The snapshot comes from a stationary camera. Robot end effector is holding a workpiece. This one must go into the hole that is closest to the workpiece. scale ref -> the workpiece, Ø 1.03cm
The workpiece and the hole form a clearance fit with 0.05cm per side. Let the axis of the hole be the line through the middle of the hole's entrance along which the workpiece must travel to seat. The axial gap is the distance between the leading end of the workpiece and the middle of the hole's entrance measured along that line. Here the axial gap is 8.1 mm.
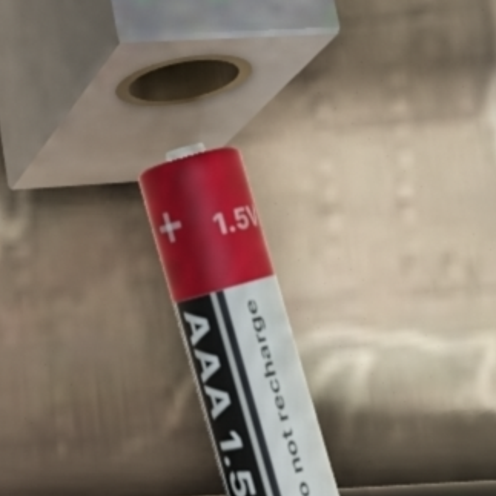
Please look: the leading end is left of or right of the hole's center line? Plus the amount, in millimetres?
1.2 mm left
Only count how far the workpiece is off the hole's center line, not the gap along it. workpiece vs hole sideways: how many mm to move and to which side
1.2 mm, right
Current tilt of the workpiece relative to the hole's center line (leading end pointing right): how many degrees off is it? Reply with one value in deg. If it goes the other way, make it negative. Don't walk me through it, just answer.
-5
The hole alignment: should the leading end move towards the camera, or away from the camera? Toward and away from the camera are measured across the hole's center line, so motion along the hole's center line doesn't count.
away
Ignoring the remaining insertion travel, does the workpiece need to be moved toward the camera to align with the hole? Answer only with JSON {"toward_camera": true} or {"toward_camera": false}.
{"toward_camera": false}
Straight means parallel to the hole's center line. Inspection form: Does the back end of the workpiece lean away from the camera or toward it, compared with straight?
The back end leans 13° away from the camera.
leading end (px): [184, 148]
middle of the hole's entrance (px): [183, 81]
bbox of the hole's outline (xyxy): [128, 59, 239, 101]
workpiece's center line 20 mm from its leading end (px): [240, 347]
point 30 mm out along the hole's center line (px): [238, 372]
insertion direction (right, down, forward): [-0.15, -0.93, 0.33]
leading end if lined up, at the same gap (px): [197, 156]
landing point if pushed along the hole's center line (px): [170, 71]
